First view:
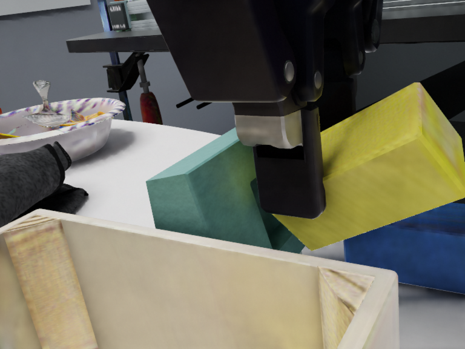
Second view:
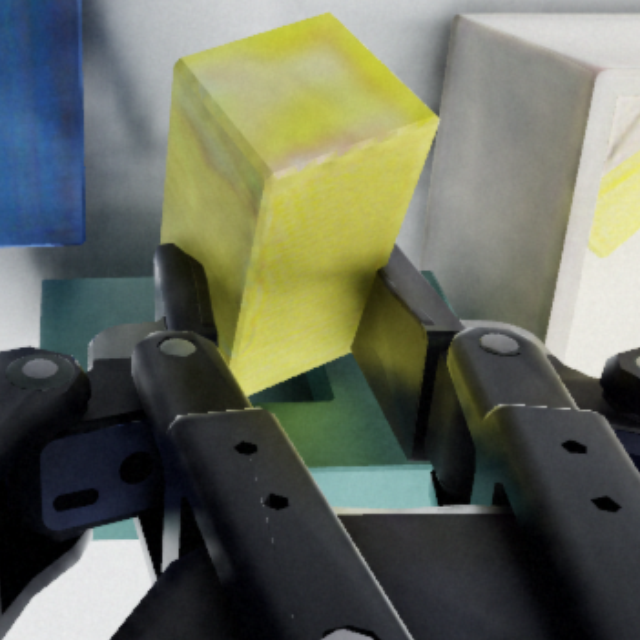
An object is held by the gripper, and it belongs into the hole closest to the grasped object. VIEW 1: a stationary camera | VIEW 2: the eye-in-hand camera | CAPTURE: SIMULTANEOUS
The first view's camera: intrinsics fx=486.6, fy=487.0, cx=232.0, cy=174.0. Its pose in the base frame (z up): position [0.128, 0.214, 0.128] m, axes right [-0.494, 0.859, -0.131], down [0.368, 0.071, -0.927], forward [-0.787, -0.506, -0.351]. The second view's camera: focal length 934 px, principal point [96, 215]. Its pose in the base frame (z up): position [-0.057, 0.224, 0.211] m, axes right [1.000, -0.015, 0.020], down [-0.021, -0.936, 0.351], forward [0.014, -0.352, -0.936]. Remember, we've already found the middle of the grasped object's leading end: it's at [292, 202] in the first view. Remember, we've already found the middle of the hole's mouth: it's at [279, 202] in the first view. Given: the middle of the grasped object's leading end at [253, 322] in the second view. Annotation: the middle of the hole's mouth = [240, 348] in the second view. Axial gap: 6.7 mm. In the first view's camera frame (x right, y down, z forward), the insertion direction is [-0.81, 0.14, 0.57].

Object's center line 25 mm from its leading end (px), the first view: [348, 177]
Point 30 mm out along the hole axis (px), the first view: [352, 193]
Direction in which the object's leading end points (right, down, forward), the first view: [-0.70, 0.38, 0.61]
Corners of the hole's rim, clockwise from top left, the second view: [157, 303], [302, 299], [335, 401], [169, 405]
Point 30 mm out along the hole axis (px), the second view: [253, 222]
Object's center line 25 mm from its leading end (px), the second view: [270, 239]
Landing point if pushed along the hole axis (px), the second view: [250, 348]
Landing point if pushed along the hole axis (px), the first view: [277, 204]
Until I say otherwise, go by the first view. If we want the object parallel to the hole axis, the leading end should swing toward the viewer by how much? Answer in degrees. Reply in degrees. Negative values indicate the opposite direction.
+5
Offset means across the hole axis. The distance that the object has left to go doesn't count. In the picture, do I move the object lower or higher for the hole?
Move it higher in the picture.
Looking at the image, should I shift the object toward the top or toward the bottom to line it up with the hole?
Shift it toward the top of the image.
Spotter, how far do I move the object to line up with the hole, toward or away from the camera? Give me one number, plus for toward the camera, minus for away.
-1.8 mm
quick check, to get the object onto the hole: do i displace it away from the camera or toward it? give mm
away from the camera, 1.8 mm
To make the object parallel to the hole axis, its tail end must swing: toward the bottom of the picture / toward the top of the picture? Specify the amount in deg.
14° down
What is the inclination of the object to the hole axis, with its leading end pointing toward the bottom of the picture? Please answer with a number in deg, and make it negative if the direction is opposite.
+14
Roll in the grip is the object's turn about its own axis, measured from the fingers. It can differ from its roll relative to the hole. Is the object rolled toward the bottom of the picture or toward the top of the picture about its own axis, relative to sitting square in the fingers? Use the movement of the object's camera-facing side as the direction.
Down
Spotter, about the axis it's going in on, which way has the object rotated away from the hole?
Counterclockwise
